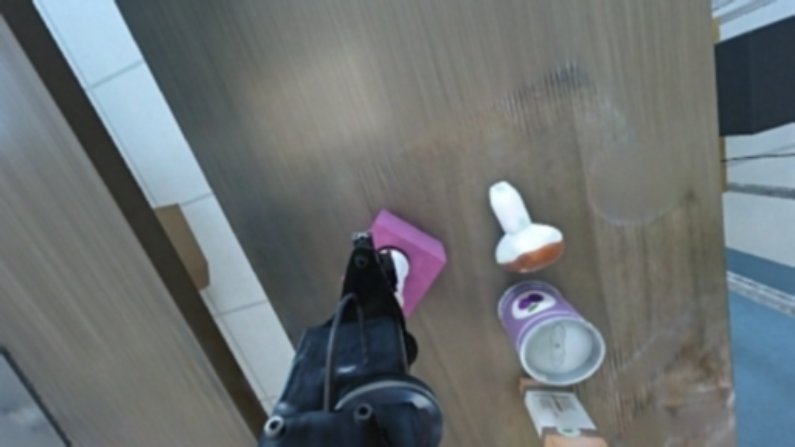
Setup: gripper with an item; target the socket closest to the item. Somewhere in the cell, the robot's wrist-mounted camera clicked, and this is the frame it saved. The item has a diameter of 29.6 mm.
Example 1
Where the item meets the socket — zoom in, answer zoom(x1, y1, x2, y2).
zoom(300, 180, 460, 340)
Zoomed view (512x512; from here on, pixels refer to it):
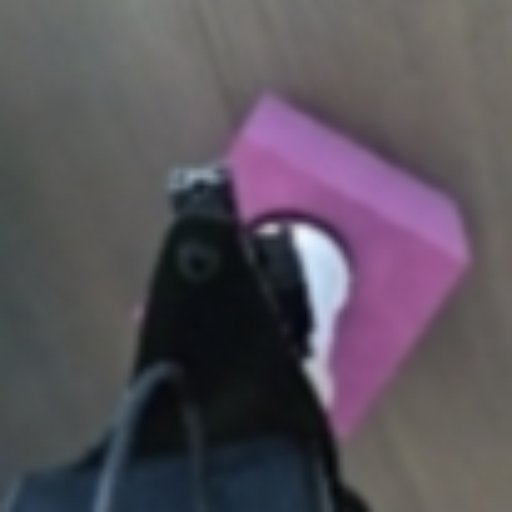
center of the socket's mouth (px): (288, 270)
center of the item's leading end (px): (291, 275)
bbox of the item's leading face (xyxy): [234, 222, 348, 326]
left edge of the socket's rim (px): (227, 254)
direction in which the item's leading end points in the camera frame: [0.11, -0.32, 0.94]
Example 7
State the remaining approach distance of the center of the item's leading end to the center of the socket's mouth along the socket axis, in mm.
Can't tell exactly at this size: roughly 0 to 18 mm. A closer look would settle it.
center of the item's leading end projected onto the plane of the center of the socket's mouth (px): (292, 271)
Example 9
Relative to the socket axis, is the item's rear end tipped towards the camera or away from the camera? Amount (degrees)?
away, 4°
